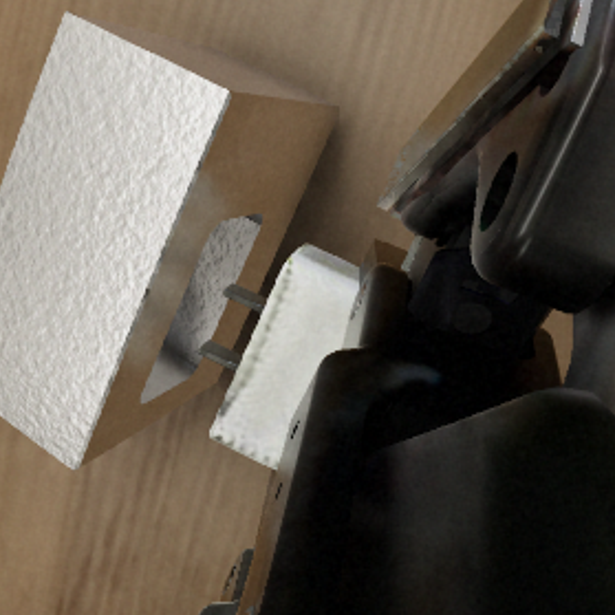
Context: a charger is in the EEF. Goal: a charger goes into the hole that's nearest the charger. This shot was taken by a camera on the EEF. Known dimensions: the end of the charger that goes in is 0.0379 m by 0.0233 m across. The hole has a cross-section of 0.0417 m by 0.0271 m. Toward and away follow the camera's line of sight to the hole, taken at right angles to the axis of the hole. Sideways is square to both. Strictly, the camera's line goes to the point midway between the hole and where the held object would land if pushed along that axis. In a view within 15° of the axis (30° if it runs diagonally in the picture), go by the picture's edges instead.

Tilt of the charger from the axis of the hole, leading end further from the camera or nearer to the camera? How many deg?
nearer, 8 degrees
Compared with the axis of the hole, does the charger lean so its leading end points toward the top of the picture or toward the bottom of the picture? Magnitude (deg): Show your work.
Leading end at [214, 317]
20 mm back along its center line: [310, 363]
If it were straight, that would be at [306, 370]
The difference has a component of 8.0 px toward the top of the picture
At about 5.4 px/mm, that's 8.0 / 5.4 = 1.5 mm
Its rear end leans asin(1.5 / 20) = 4° that way, so its leading end points toward the bottom of the picture
Answer: down, 4 degrees
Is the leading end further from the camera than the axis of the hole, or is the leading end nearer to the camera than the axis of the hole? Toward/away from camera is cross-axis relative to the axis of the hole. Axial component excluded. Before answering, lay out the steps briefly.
Leading end at [214, 317], hole at [203, 307]
Gap along the axis ≈ 6.0 mm
Pushed straight in, it lands at [188, 302]
Its miss has a component of 15.4 px nearer to the camera
Scale that way ≈ 1.56 px/mm
Offset = 15.4 / 1.56 = 9.9 mm
Answer: nearer
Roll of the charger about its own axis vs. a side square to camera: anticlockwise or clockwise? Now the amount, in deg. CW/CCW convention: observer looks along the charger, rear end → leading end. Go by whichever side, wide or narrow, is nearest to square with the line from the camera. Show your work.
Across its leading end, its midline runs from [201, 349] to [228, 284]
Square to the camera, that would run from [198, 350] to [231, 284]
So it's rolled about 20° anticlockwise
Answer: anticlockwise, 20 degrees
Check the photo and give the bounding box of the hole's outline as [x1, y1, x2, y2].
[135, 210, 268, 409]
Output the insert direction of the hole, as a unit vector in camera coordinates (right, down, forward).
[-0.85, -0.42, 0.30]
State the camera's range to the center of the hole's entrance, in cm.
16.5 cm
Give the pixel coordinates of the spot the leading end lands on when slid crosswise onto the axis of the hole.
[228, 322]
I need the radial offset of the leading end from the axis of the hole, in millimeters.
9.9 mm
